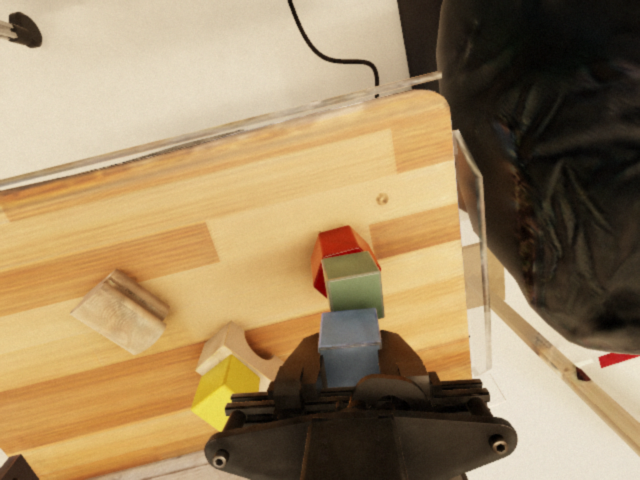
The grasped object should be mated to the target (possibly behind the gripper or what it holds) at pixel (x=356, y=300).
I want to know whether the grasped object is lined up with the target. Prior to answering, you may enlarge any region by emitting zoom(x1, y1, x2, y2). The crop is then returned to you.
zoom(250, 230, 450, 430)
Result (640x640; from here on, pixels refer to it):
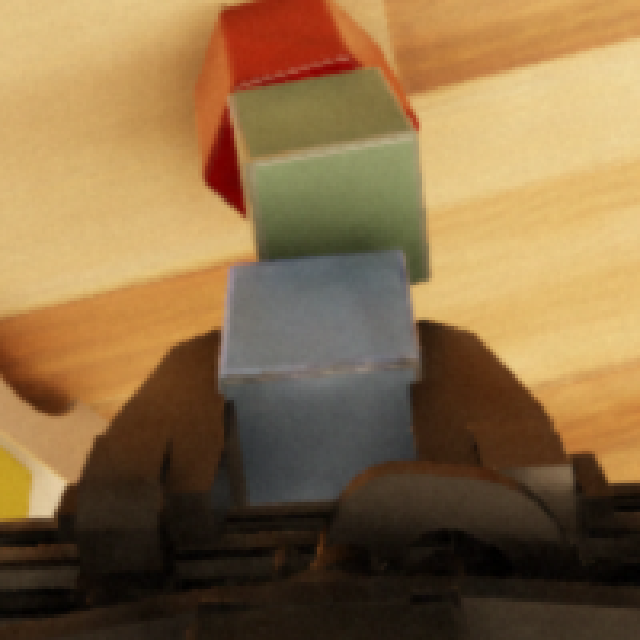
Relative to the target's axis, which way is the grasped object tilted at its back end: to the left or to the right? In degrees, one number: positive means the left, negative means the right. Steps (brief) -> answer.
Leading end at [321, 326]
20 mm back along its center line: [333, 406]
If it were straight, that would be at [345, 404]
The difference has a component of 12.2 px to the left
At about 6.54 px/mm, that's 12.2 / 6.54 = 1.9 mm
Its back end leans asin(1.9 / 20) = 5° that way, so its leading end points to the right
So: 5
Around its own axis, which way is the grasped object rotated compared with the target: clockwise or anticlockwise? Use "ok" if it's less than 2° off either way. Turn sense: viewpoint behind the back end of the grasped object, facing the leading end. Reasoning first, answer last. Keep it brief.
Across its leading end, its midline runs from [236, 334] to [407, 318]
Matched to the target, that would run from [236, 335] to [407, 317]
So it's rolled about 1° clockwise
So: ok
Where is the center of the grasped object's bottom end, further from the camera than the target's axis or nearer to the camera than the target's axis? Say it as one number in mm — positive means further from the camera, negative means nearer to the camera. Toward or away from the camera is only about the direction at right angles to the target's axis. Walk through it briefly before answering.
Leading end at [321, 326], target at [341, 225]
Gap along the axis ≈ 2.8 mm
Pushed straight on, it lands at [319, 316]
Its miss has a component of 80.0 px further from the camera
Scale that way ≈ 5.0 px/mm
Offset = 80.0 / 5.0 = 16.0 mm
So: 16.0
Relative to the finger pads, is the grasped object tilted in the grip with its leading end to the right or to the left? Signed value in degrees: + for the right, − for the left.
-3
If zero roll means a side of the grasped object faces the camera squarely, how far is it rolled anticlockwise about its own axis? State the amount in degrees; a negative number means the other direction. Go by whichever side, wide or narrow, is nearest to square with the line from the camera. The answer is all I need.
-2
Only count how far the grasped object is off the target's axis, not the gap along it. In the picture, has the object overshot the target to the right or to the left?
It has overshot to the left.
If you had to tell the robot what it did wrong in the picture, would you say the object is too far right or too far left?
I'd say it's too far left.
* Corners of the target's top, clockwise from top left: [244, 160], [421, 132], [431, 285], [265, 313]
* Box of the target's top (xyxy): [244, 132, 431, 313]
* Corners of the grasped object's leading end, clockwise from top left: [227, 261], [403, 244], [412, 387], [245, 403]
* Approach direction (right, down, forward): [-0.09, -0.35, 0.93]
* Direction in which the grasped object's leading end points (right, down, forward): [0.00, -0.36, 0.93]
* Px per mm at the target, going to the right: 6.0
